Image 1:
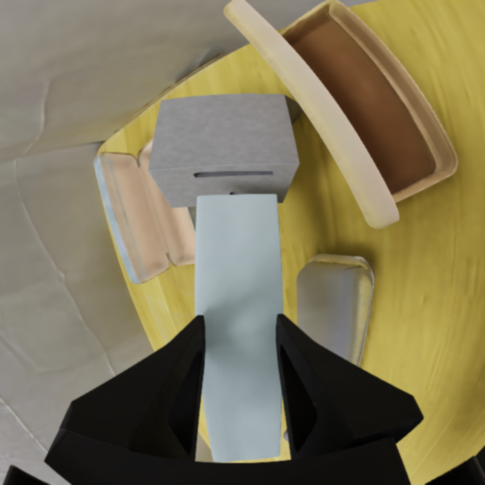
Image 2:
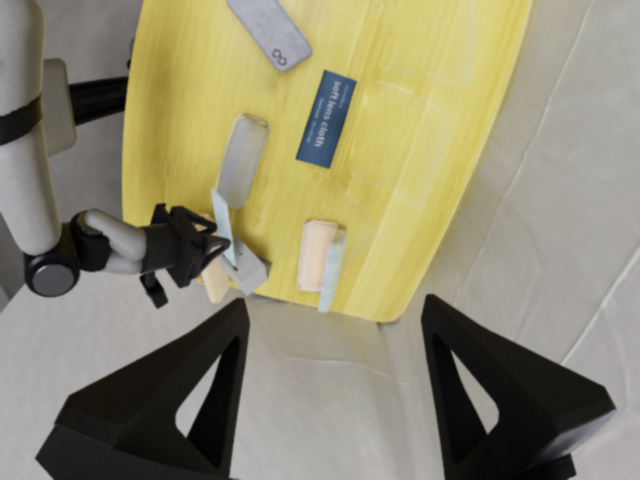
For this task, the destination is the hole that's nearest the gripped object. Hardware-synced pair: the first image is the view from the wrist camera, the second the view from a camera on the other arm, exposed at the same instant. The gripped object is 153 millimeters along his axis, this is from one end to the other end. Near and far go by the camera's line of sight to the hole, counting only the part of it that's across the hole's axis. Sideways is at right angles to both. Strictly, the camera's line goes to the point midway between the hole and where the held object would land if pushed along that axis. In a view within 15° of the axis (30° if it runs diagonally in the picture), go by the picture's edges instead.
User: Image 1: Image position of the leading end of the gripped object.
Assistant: [237, 194]
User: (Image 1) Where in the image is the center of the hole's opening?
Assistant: [233, 173]
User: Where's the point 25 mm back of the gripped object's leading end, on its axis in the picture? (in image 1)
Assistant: [238, 242]
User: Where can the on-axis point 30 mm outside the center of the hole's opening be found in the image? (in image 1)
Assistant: [236, 225]
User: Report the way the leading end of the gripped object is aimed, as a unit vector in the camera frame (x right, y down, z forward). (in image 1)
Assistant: [-0.03, -0.99, 0.17]
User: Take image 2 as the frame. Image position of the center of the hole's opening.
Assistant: [229, 262]
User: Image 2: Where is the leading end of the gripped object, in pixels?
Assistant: [227, 257]
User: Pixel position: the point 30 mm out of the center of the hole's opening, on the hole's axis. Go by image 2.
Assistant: [226, 253]
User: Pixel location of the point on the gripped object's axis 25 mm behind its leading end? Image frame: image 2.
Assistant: [226, 249]
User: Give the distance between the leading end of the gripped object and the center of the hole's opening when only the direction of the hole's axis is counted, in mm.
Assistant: 13.3
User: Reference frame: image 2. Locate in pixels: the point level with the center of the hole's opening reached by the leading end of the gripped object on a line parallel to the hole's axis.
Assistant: [229, 261]
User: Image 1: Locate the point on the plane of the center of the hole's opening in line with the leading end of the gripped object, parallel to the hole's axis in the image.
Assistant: [236, 173]
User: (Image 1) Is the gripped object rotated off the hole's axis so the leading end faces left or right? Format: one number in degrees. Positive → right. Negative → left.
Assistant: 1
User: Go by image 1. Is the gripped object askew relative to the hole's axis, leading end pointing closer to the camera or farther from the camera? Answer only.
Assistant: closer
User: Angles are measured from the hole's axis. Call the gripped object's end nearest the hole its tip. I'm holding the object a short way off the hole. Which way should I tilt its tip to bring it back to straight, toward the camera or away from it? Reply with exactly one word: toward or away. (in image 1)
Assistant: away
